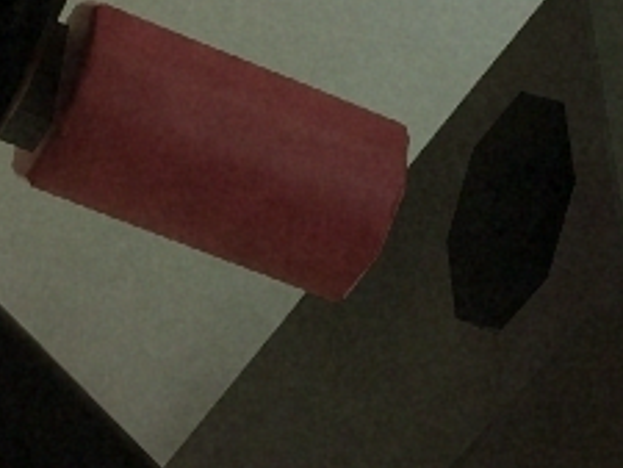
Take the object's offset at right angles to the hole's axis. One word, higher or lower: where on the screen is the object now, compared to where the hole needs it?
lower
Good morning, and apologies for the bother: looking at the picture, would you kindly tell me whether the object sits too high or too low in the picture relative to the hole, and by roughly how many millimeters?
Too low, by 3.8 mm
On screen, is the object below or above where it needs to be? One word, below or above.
below
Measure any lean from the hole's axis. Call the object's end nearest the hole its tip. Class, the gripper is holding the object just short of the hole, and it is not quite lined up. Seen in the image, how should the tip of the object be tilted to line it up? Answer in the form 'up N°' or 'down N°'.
up 5.7°
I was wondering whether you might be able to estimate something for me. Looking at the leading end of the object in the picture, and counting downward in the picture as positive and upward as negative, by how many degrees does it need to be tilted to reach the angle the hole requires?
-5.7°
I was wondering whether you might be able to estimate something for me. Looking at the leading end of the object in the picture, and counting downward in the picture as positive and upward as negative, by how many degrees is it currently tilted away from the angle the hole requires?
+5.7°
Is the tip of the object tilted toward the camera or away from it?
toward
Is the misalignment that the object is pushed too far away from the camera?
Yes
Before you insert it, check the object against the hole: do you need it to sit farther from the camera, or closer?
Closer
